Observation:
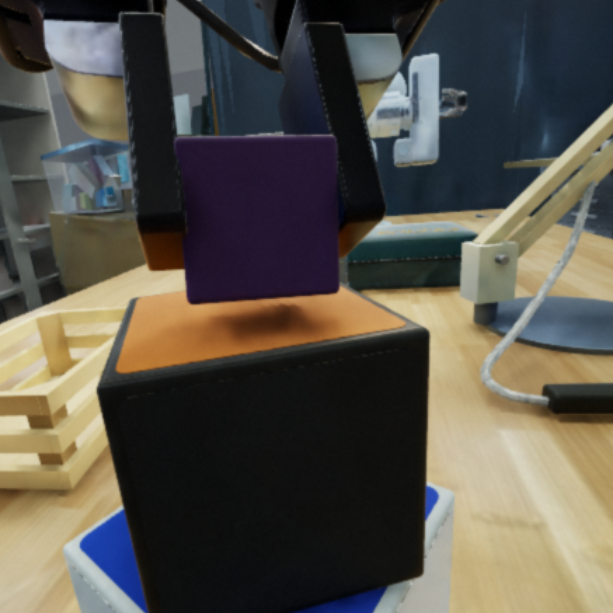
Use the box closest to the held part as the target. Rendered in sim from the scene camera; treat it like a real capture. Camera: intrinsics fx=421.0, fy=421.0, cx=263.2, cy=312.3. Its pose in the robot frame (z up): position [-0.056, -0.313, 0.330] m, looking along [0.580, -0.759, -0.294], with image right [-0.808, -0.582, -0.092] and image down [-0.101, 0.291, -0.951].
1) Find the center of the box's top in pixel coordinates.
x=246, y=308

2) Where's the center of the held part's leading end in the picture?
x=254, y=290

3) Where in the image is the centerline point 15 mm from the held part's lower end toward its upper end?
x=250, y=209

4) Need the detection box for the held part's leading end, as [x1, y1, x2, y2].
[187, 280, 341, 306]

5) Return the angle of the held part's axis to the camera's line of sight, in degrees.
83

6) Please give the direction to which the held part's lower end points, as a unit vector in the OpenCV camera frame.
[0.05, 0.98, 0.18]

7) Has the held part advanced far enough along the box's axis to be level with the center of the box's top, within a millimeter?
No

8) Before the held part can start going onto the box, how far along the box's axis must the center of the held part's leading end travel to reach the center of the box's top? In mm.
6 mm

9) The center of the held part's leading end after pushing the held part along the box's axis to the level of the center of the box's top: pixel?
x=257, y=320

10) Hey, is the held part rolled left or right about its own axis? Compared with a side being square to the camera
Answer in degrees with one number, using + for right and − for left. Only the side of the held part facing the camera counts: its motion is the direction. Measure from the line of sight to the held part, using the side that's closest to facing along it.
8

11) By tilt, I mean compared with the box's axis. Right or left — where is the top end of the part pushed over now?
It is pushed over to the right.

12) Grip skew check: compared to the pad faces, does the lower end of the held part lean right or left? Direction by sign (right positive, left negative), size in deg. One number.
-1

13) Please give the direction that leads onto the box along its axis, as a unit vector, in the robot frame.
[0.00, 0.00, -1.00]

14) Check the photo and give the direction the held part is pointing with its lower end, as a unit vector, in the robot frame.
[-0.04, 0.12, -0.99]

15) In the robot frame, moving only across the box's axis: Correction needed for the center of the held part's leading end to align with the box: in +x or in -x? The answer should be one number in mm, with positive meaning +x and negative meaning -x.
7

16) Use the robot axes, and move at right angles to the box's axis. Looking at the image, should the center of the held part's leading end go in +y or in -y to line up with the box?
-y

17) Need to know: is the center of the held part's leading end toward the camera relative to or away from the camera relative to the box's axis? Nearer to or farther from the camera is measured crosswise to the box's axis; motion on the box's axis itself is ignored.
Toward

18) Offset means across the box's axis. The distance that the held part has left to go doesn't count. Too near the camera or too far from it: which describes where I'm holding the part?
Too near the camera.

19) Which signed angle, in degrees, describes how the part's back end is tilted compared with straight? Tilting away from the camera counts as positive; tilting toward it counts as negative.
+7°
